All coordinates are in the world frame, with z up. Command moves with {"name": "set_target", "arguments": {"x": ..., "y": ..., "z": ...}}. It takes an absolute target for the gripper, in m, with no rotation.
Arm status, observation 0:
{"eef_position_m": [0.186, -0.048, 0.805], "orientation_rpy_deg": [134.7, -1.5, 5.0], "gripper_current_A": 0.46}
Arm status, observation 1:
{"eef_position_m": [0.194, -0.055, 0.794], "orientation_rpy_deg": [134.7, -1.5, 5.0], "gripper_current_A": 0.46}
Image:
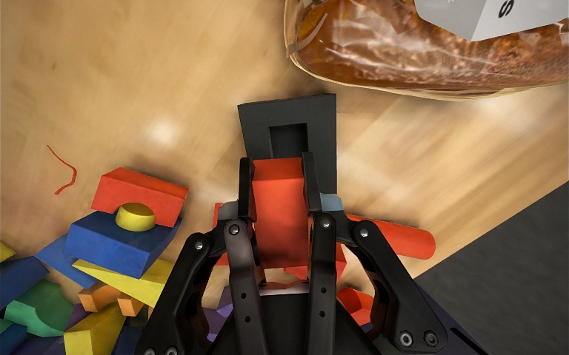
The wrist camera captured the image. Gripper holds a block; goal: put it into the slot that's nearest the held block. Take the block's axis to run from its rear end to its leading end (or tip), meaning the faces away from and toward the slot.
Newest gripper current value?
0.46 A
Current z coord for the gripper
0.794
